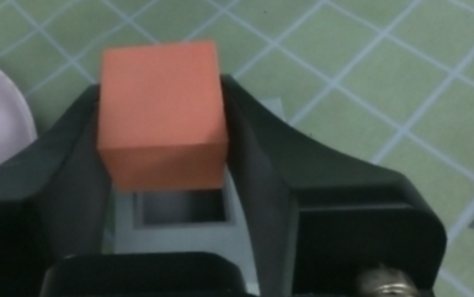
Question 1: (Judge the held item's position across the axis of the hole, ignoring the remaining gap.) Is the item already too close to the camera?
No

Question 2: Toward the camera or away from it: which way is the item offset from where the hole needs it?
Away

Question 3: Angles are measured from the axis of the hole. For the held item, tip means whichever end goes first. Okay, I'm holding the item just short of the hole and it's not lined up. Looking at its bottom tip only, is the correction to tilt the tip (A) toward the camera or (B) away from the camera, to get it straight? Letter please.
B

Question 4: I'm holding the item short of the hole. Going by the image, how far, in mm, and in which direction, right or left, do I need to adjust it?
3.2 mm, right
